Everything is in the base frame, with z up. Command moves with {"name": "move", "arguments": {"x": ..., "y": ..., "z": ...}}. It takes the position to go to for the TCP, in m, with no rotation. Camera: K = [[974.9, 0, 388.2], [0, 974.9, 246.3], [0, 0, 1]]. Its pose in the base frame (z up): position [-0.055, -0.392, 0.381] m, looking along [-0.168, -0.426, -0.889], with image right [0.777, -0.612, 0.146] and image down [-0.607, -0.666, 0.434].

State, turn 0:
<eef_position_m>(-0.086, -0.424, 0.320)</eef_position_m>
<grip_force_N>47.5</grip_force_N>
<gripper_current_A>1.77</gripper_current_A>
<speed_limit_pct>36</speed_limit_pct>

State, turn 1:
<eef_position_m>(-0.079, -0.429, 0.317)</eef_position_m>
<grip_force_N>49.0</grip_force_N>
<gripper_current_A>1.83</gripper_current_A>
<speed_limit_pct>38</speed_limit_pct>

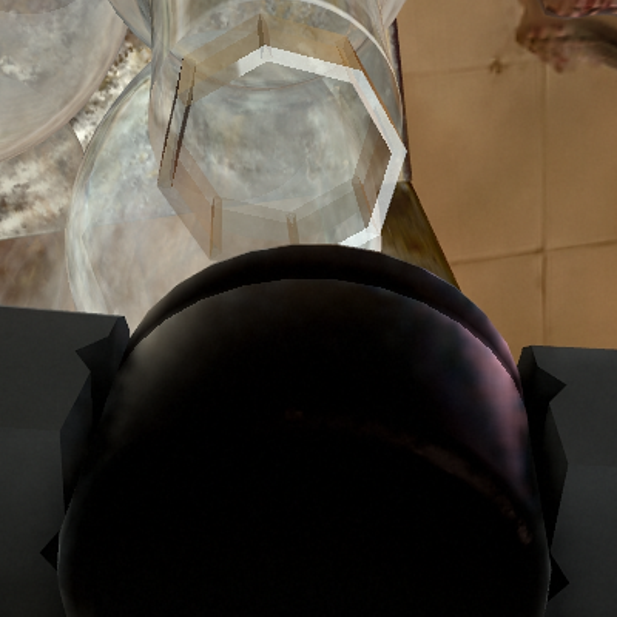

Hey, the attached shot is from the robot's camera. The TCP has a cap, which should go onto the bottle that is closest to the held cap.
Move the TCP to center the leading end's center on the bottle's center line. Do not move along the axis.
{"name": "move", "arguments": {"x": -0.075, "y": -0.422, "z": 0.317}}
